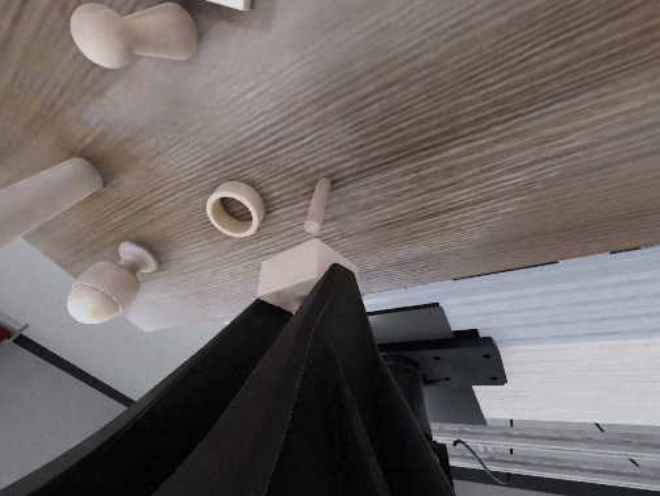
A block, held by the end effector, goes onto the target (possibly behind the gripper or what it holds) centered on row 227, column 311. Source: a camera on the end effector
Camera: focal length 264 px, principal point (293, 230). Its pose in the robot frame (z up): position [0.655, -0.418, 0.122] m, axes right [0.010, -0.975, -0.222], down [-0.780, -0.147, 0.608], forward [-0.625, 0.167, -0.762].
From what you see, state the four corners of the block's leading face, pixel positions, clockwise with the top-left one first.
(260, 262), (315, 236), (359, 267), (305, 285)
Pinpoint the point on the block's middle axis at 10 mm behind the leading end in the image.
(309, 287)
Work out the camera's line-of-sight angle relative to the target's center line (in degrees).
38.6°
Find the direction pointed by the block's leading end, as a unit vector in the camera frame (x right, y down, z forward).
[0.06, -0.81, 0.59]
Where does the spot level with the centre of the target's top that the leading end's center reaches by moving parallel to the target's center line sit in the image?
(320, 220)
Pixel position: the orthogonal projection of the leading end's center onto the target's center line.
(299, 272)
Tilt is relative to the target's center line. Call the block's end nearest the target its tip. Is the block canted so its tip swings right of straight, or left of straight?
Left
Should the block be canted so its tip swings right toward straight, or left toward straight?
Right
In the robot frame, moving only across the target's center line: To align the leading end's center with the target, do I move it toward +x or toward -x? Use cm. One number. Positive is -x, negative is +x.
0.54
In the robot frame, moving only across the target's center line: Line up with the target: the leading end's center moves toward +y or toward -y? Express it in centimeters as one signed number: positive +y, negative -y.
0.44
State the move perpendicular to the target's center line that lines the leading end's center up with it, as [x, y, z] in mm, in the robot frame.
[-5.4, 4.4, 0.0]
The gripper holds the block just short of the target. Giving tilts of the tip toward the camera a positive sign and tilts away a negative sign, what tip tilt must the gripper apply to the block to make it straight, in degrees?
-13.9°
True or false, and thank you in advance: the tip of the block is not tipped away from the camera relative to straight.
True
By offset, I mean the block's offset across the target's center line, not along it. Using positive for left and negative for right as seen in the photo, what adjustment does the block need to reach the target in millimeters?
+3.6 mm
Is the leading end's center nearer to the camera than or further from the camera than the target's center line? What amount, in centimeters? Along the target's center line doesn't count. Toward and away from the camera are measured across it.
Nearer, 0.60 cm
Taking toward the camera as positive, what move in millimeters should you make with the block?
-6.0 mm
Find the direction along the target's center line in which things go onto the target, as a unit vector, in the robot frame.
[0.00, 0.00, -1.00]
